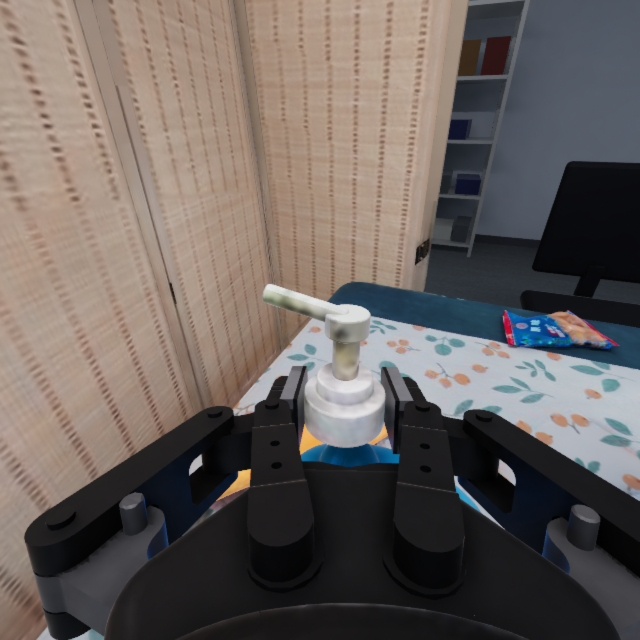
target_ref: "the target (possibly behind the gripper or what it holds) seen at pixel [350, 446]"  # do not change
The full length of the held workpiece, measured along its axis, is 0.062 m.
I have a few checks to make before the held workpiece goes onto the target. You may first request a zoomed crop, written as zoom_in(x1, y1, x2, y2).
zoom_in(250, 300, 430, 480)
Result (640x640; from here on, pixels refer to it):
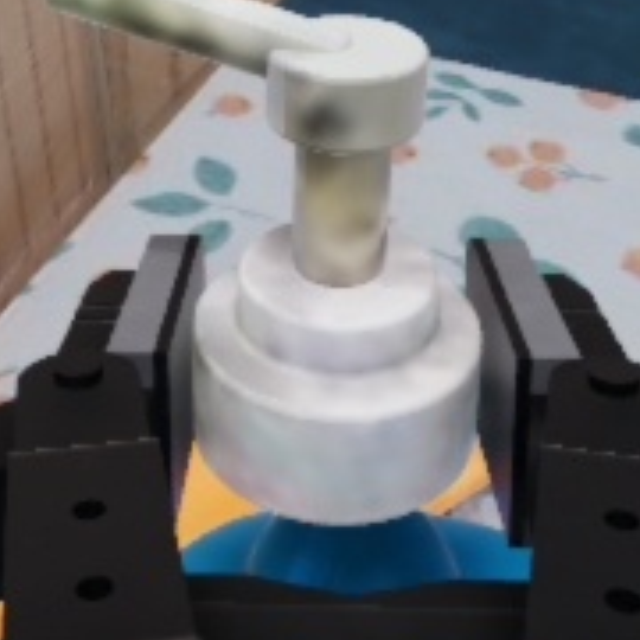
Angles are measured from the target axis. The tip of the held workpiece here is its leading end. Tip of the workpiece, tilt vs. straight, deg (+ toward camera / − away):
7°
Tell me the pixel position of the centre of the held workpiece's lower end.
[332, 423]
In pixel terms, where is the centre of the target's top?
[356, 522]
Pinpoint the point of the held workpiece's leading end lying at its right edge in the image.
[474, 434]
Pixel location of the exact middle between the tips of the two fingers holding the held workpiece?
[335, 322]
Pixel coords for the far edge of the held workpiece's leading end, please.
[337, 338]
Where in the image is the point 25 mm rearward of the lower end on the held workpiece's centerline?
[339, 258]
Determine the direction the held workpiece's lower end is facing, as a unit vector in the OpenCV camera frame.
[-0.01, 0.91, 0.41]
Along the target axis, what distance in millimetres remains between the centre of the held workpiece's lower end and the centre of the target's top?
18.6 mm
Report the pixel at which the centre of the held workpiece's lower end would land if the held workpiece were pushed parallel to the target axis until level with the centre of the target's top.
[328, 520]
